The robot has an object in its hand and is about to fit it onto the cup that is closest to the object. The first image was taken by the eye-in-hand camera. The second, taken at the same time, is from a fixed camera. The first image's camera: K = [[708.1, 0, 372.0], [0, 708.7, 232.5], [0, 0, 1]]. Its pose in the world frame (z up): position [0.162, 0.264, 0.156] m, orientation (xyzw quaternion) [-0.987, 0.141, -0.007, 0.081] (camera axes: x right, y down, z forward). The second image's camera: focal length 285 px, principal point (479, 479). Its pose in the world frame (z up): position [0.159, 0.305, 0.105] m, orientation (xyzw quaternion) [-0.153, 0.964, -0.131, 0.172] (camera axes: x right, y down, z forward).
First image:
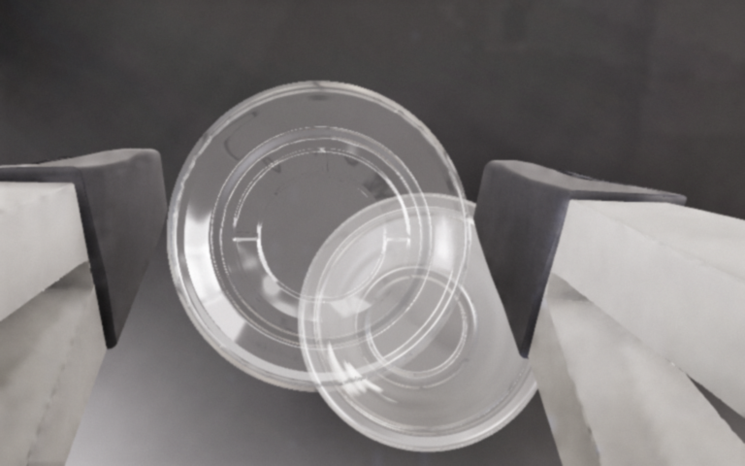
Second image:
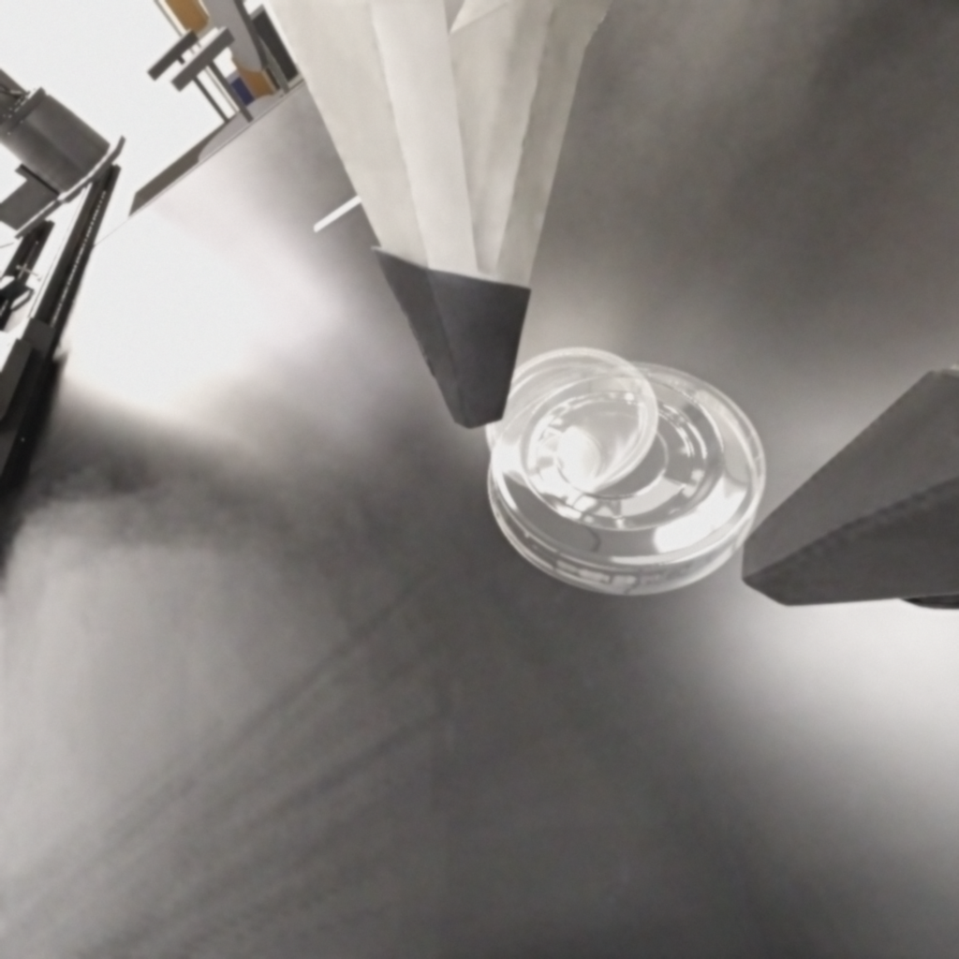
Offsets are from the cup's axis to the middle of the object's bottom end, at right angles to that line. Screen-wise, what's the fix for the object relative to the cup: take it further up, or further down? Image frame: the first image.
Take it further down on the screen.
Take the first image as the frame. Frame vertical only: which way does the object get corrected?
Toward the bottom
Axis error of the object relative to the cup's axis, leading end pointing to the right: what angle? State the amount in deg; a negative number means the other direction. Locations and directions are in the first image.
-5
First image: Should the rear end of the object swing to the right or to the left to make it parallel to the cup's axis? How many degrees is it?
left, 5°
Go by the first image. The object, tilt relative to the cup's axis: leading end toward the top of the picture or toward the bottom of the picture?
up
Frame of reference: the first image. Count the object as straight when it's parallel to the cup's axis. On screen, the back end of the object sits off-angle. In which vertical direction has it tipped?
Down
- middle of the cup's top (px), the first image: (426, 318)
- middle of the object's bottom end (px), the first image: (321, 236)
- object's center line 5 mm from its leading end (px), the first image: (321, 236)
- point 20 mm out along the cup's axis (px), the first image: (435, 312)
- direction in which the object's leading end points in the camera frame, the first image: [-0.08, 0.00, 1.00]
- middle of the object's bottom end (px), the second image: (605, 465)
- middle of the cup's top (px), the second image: (564, 414)
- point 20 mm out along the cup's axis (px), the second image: (562, 363)
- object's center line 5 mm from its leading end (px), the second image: (608, 451)
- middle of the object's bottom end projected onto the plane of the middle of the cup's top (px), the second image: (599, 483)
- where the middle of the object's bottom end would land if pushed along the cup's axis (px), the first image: (327, 247)
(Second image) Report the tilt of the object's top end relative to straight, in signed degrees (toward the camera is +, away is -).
-11°
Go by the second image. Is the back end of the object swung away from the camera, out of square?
Yes
